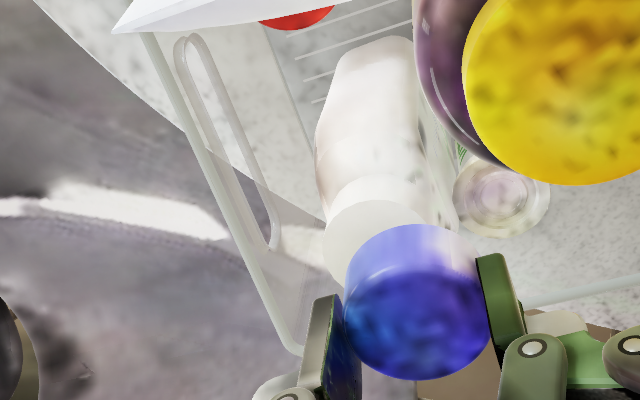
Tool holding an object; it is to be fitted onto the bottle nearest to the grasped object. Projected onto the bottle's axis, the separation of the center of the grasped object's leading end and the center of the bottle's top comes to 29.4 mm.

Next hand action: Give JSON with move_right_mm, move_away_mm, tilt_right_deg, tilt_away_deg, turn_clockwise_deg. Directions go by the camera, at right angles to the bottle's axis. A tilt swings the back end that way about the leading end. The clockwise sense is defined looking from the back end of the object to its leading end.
{"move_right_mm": -10.6, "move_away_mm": 8.5, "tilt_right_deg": -2, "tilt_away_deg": -5, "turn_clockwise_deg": 0}
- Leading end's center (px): (415, 283)
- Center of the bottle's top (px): (379, 251)
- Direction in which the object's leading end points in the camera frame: [0.06, -0.55, 0.83]
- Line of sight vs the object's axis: 40°
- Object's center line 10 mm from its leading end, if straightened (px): (416, 305)
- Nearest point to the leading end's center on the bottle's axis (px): (375, 308)
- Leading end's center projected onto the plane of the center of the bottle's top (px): (414, 228)
